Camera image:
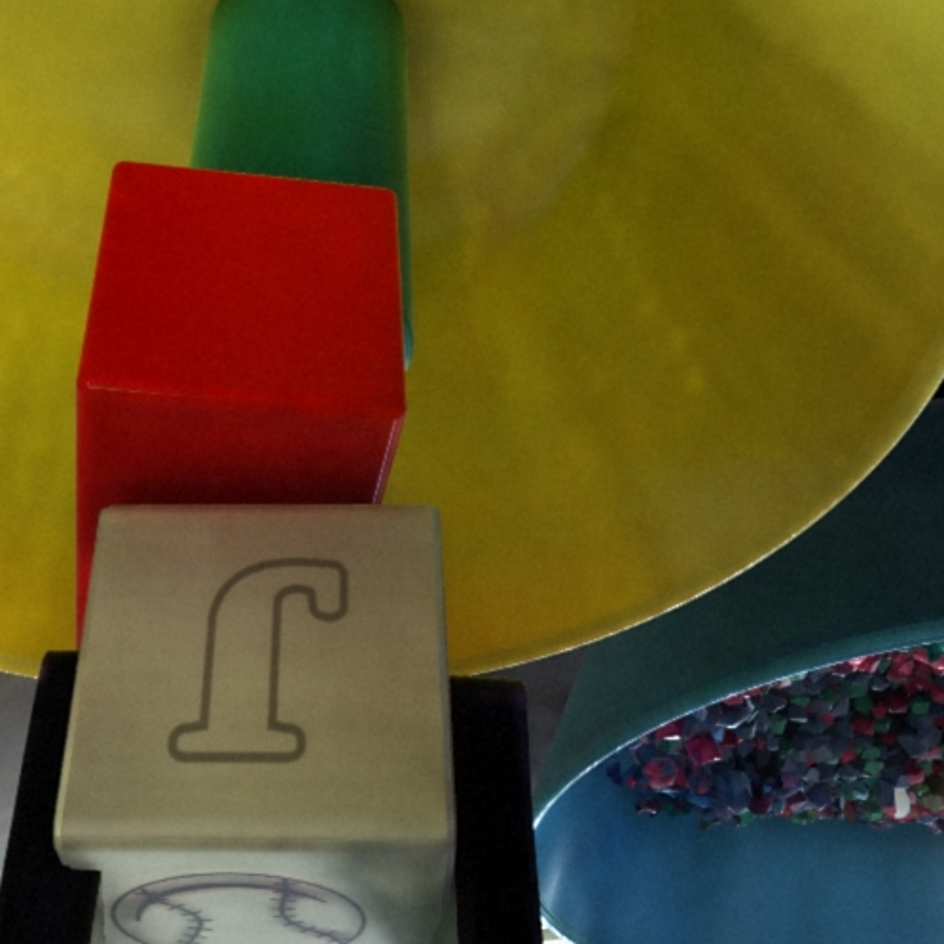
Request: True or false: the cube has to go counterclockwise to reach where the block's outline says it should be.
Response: False.
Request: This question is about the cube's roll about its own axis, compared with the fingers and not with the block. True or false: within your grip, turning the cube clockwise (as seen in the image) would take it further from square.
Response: False
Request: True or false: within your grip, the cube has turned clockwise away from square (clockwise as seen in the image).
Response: False
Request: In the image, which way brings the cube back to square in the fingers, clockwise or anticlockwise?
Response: clockwise
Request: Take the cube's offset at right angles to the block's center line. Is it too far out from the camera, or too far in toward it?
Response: Too far in toward the camera, 6 mm.
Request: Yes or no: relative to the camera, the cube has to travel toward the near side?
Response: No
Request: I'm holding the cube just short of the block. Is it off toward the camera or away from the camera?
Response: It's off toward the camera.
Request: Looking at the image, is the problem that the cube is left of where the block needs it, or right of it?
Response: It's right of it.
